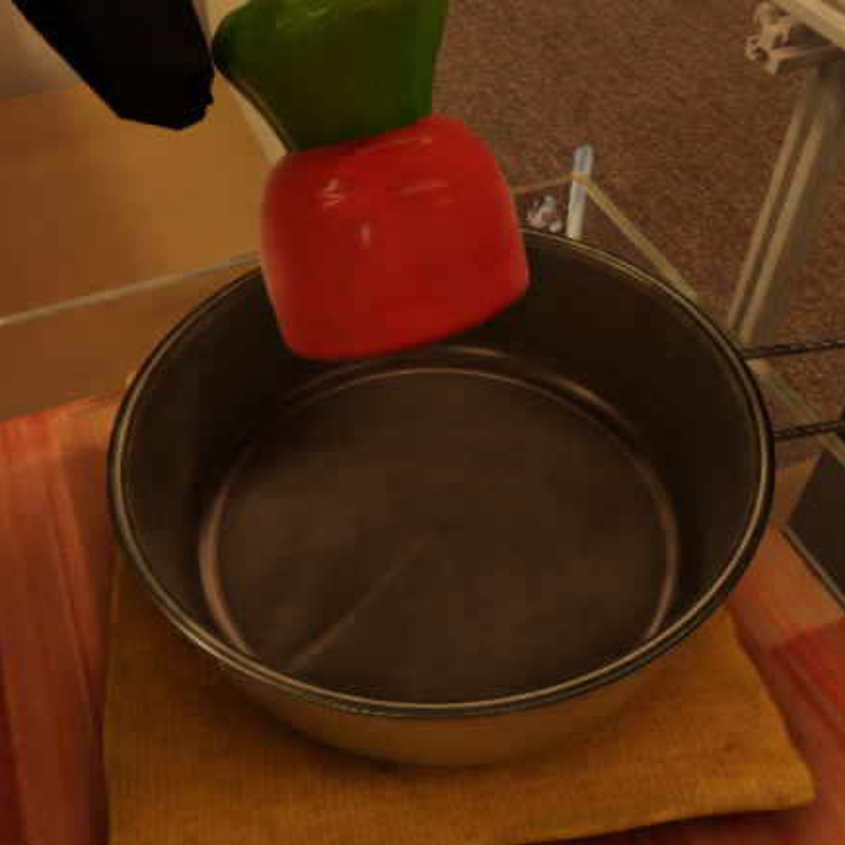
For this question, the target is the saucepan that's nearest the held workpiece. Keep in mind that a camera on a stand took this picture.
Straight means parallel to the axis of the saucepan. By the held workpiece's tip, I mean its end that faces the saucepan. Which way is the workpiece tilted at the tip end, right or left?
Right
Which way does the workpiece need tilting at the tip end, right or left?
Left
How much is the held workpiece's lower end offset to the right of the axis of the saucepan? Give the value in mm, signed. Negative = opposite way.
-4.9
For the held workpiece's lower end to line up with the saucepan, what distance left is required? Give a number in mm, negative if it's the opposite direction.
-4.9
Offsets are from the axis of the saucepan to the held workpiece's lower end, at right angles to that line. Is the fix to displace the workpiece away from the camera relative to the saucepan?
No
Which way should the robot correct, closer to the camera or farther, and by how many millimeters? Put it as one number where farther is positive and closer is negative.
-10.0 mm
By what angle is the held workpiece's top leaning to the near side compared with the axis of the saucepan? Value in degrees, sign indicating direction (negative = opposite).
-23
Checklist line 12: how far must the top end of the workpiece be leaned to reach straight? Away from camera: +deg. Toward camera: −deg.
-23°
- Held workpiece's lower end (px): (403, 311)
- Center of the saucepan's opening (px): (436, 413)
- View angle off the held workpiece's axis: 74°
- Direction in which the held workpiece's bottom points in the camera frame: [0.25, 0.87, 0.43]
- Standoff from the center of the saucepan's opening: 11.0 mm
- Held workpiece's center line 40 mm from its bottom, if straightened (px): (399, 39)
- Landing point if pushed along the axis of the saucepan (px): (404, 366)
